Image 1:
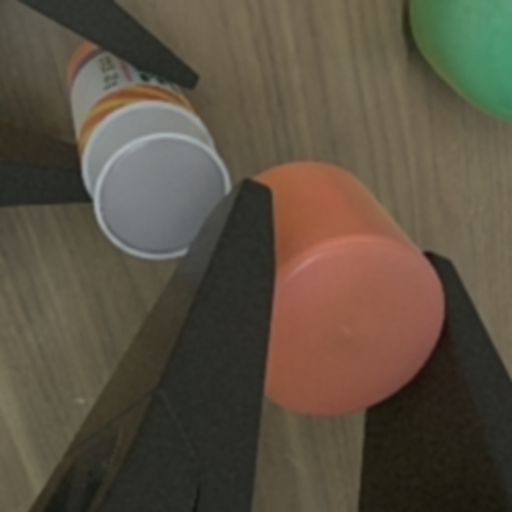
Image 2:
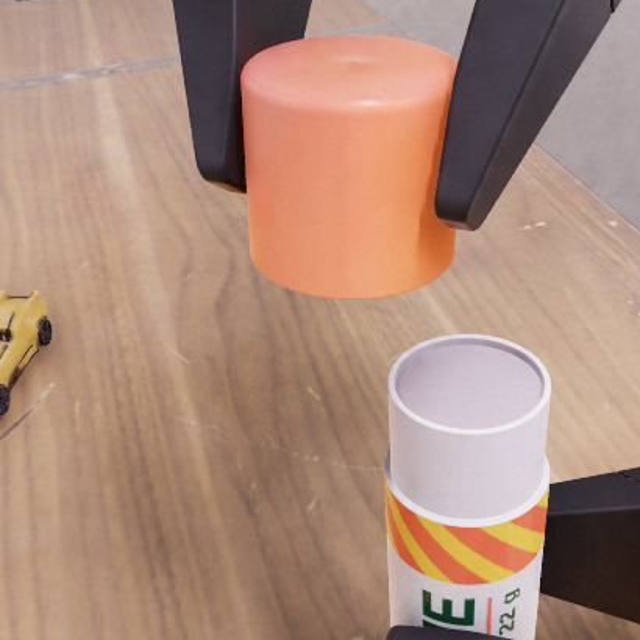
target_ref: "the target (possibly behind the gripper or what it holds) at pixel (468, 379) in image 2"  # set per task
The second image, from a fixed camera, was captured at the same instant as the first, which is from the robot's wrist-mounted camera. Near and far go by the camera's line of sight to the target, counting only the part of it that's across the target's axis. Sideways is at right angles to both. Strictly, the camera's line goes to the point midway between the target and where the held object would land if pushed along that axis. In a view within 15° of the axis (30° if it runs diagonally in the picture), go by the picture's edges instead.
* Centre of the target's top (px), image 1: [165, 198]
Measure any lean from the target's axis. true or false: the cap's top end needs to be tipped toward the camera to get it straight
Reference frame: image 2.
true
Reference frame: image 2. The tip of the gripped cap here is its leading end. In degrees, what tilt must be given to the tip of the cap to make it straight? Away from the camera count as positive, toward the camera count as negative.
+2°
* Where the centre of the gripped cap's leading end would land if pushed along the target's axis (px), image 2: [361, 396]
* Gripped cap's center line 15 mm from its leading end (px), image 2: [352, 141]
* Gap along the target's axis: 25.5 mm
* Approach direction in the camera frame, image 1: [-0.33, -0.36, 0.87]
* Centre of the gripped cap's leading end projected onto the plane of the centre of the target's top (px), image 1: [254, 183]
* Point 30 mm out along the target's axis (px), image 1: [198, 277]
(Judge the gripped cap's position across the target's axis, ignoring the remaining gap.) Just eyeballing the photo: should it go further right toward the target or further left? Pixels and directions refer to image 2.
It should go further right.
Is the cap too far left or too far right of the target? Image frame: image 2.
left
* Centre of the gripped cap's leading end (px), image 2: [352, 248]
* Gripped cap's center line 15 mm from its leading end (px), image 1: [326, 293]
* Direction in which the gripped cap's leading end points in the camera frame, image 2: [0.00, 0.84, 0.55]
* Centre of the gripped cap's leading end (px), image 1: [297, 242]
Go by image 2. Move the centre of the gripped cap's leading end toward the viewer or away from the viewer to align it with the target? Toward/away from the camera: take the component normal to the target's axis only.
Away
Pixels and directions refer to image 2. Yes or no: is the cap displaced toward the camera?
Yes
